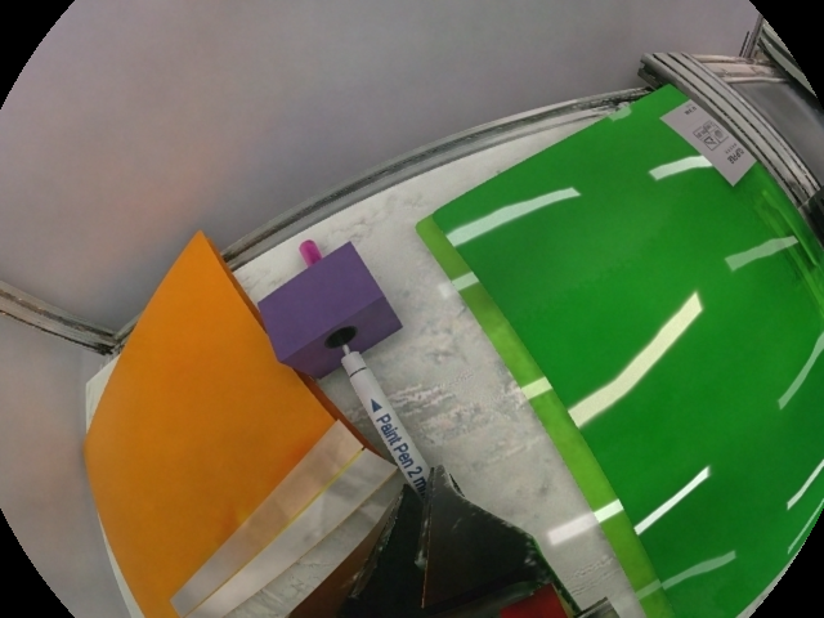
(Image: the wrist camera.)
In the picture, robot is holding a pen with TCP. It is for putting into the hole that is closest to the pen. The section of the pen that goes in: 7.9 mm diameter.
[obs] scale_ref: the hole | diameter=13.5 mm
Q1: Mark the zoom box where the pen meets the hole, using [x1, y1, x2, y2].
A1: [290, 300, 420, 430]
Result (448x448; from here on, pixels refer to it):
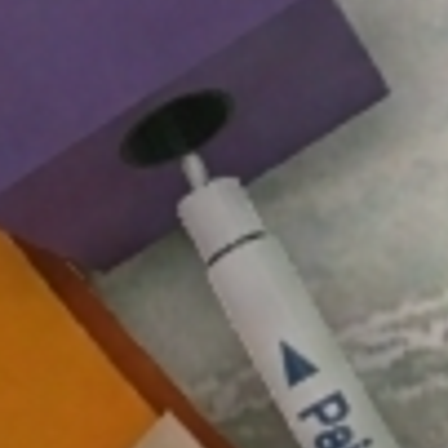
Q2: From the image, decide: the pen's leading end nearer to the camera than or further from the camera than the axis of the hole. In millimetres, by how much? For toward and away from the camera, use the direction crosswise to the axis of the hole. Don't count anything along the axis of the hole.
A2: Nearer, 0.1 mm
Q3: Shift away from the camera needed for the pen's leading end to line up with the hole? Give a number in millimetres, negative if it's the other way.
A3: 0.1
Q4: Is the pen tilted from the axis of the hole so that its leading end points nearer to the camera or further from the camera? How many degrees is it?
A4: Nearer, 4.5°
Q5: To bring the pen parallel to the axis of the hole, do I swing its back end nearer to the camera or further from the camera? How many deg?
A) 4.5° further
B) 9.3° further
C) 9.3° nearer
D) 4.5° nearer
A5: D
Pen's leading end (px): (187, 155)
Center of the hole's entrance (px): (178, 129)
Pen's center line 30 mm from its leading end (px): (308, 376)
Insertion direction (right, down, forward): [-0.51, -0.76, 0.41]
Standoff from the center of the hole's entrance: 3.6 mm
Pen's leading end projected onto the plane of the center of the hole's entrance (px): (174, 131)
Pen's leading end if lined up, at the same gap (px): (191, 154)
